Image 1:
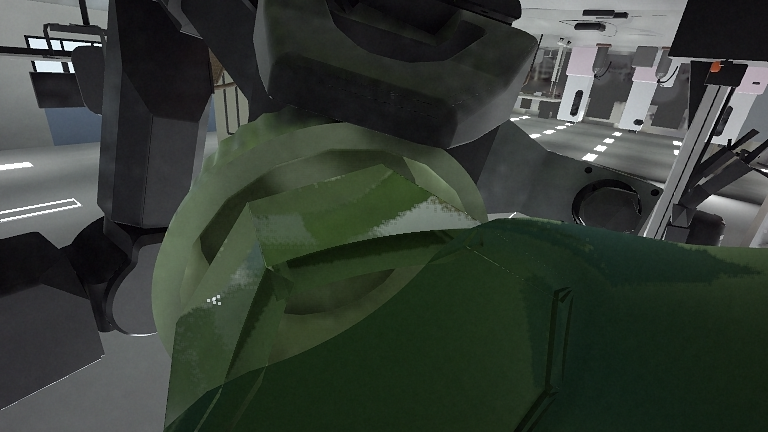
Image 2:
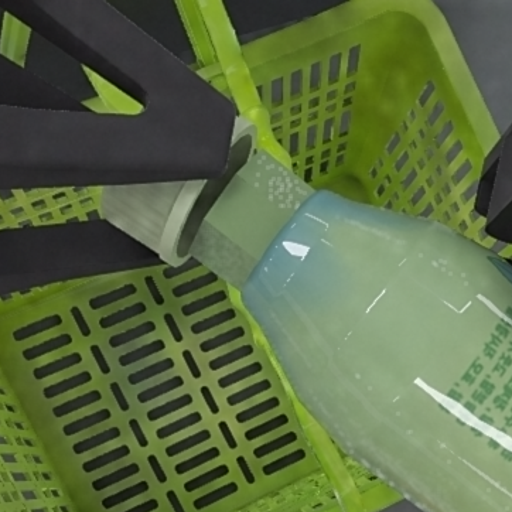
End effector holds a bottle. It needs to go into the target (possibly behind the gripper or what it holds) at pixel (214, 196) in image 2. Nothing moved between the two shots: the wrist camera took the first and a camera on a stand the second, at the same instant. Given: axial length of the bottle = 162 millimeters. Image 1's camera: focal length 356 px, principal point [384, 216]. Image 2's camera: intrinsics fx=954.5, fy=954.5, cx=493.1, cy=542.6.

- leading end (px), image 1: [349, 309]
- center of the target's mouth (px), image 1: [347, 290]
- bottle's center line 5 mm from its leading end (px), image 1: [370, 346]
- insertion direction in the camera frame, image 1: [-0.34, -0.40, 0.85]
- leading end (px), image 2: [227, 202]
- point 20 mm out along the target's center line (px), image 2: [301, 255]
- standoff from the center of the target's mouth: 2.8 mm
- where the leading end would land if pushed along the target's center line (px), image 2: [215, 194]
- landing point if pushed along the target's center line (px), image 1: [341, 291]
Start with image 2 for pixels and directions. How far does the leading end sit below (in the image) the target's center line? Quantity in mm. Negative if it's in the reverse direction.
-0.5
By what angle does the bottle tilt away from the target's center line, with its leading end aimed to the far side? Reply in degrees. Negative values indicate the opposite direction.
-1
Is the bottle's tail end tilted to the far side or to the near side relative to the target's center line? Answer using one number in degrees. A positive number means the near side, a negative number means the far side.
-1
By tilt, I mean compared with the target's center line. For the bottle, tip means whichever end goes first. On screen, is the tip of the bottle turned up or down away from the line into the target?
up
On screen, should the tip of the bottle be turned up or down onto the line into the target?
down
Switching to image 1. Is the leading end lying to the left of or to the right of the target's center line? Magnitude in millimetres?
0.5 mm left
